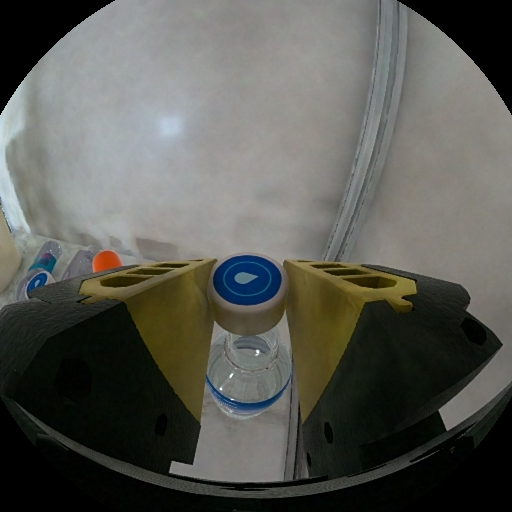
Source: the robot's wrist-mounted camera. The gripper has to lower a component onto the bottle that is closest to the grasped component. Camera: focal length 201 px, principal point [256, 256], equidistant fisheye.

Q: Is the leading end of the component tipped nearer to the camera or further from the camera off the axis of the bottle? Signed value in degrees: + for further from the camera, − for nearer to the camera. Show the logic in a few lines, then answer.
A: Leading end at [247, 302]
10 mm back along its center line: [247, 287]
If it were straight, that would be at [249, 286]
The difference has a component of 0.5 px nearer to the camera
At about 2.0 px/mm, that's 0.5 / 2.0 = 0.2 mm
Its back end leans asin(0.2 / 10) = 1° that way, so its leading end points further from the camera
=> 1
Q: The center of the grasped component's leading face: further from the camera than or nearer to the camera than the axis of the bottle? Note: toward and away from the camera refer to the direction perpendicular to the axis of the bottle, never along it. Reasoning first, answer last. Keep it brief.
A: Leading end at [247, 302], bottle at [254, 334]
Gap along the axis ≈ 22.7 mm
Pushed straight on, it lands at [244, 329]
Its miss has a component of 2.7 px further from the camera
Scale that way ≈ 1.73 px/mm
Offset = 2.7 / 1.73 = 1.6 mm
=> further
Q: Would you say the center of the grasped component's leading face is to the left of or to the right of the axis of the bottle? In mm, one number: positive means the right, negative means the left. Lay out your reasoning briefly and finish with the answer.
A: Leading end at [247, 302], bottle at [254, 334]
Gap along the axis ≈ 22.7 mm
Pushed straight on, it lands at [244, 329]
Its miss has a component of 9.9 px to the left
Scale that way ≈ 2.03 px/mm
Offset = 9.9 / 2.03 = 4.9 mm
=> -4.9
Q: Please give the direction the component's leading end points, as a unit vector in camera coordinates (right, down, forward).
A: [-0.02, 0.76, 0.65]
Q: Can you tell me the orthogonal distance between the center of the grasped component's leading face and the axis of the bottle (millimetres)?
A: 5.1
